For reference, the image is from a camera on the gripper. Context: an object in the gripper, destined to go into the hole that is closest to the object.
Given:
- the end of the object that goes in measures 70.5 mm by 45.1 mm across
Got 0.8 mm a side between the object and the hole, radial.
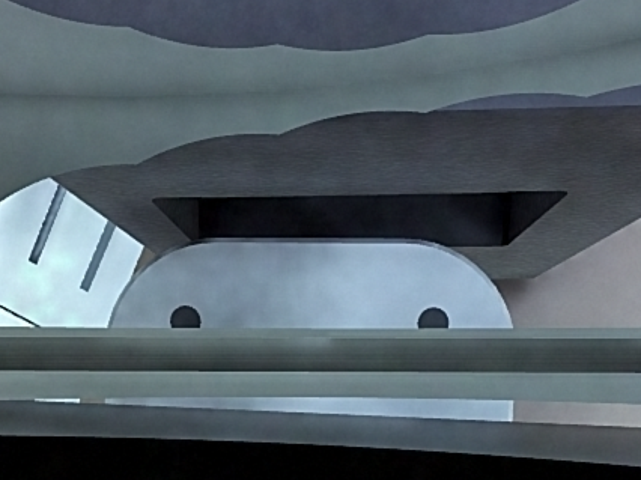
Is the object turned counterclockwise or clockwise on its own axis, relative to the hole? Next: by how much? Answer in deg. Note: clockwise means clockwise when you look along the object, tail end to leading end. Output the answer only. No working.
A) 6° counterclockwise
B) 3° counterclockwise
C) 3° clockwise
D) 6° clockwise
C
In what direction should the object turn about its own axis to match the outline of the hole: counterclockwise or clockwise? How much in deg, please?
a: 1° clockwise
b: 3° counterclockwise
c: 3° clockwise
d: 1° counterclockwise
b
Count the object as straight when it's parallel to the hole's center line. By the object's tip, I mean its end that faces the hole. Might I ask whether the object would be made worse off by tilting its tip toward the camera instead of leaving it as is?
No
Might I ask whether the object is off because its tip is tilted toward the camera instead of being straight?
No
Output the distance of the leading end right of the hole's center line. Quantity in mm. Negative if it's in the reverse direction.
-9
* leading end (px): [309, 267]
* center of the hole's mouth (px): [352, 225]
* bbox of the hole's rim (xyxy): [147, 190, 572, 250]
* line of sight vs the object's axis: 76°
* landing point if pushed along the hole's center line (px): [309, 226]
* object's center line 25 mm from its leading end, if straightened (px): [307, 390]
